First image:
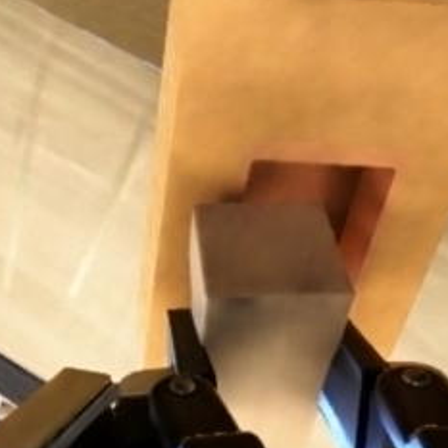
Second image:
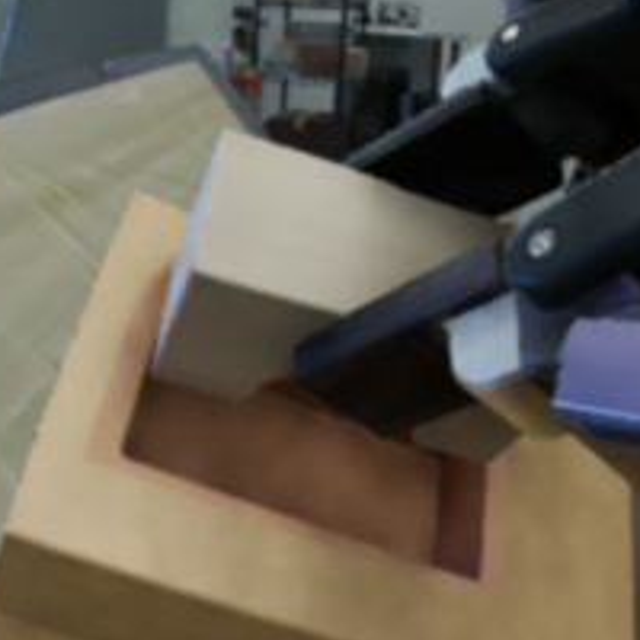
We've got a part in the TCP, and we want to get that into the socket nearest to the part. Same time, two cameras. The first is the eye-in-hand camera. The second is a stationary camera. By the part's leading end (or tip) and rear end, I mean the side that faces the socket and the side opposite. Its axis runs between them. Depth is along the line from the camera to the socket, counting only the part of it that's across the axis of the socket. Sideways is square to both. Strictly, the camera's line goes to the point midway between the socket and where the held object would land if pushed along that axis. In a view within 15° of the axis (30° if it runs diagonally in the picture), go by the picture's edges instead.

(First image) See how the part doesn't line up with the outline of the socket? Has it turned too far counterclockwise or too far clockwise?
counterclockwise

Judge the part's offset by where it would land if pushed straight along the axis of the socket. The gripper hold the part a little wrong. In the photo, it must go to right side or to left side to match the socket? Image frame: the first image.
Right side

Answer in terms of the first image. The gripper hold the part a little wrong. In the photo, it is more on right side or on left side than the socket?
Left side

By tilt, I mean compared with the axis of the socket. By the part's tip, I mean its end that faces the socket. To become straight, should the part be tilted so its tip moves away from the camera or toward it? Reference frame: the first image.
It should be tilted so its tip moves away from the camera.

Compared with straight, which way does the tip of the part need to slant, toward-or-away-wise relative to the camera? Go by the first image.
Away from the camera
